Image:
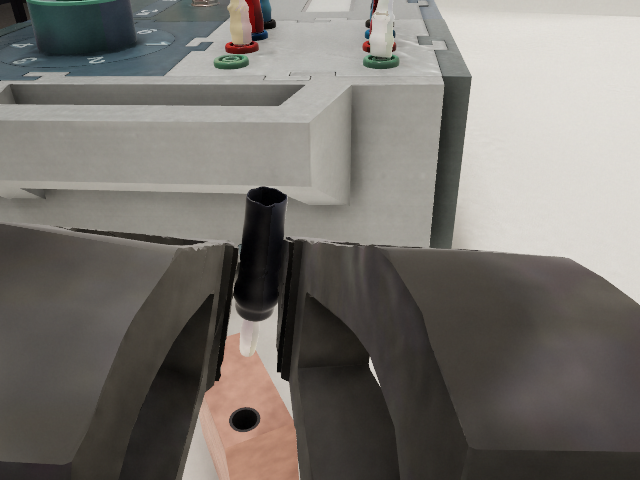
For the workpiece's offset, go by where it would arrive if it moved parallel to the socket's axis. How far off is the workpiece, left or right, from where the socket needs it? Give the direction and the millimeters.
2.5 mm right

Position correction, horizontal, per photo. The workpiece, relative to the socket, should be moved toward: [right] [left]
Left

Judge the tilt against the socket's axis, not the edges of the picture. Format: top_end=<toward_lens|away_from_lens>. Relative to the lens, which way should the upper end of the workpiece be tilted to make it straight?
top_end=away_from_lens

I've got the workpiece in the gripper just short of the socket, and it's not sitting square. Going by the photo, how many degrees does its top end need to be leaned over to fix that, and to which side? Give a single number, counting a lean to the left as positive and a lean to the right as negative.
8°

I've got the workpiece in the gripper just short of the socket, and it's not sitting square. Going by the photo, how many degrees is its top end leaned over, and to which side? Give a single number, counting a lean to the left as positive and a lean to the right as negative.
-8°

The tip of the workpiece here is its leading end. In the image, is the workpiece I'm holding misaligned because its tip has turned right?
No
